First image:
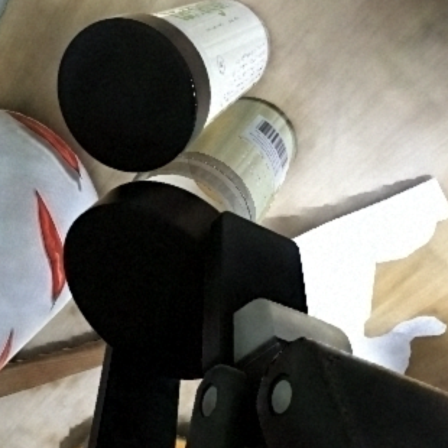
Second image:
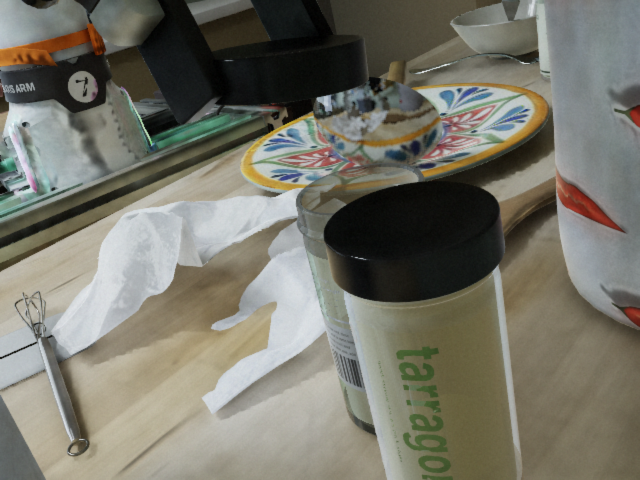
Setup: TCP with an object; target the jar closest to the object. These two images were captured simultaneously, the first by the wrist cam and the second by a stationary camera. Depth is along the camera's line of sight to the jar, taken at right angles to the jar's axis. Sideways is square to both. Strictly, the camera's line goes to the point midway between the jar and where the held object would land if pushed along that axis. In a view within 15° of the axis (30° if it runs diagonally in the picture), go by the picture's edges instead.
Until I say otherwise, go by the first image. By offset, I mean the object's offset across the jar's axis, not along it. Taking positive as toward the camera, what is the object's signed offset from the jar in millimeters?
+20 mm
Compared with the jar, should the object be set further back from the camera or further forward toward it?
Further back
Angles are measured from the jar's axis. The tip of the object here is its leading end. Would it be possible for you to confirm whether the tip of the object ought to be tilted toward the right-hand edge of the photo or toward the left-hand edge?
It ought to be tilted toward the left-hand edge.
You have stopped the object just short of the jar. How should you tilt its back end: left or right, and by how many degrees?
Right, 3°
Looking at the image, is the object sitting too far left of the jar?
No
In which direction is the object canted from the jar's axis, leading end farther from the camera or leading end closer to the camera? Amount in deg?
Closer, 6°
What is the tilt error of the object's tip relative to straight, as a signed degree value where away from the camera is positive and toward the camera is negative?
-6°
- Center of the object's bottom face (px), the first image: (168, 269)
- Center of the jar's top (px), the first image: (177, 231)
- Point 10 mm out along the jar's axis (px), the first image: (165, 244)
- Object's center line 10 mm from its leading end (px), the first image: (149, 290)
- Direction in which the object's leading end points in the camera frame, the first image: [0.51, -0.42, 0.75]
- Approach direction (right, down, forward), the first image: [0.42, -0.38, 0.82]
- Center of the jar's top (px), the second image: (358, 186)
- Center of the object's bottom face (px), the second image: (286, 88)
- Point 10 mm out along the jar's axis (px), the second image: (353, 160)
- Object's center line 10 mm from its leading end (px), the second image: (281, 55)
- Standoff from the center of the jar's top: 42 mm
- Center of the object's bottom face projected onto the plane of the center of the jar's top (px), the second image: (315, 209)
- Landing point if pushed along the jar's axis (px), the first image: (218, 203)
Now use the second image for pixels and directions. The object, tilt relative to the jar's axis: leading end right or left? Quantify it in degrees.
Left, 6°
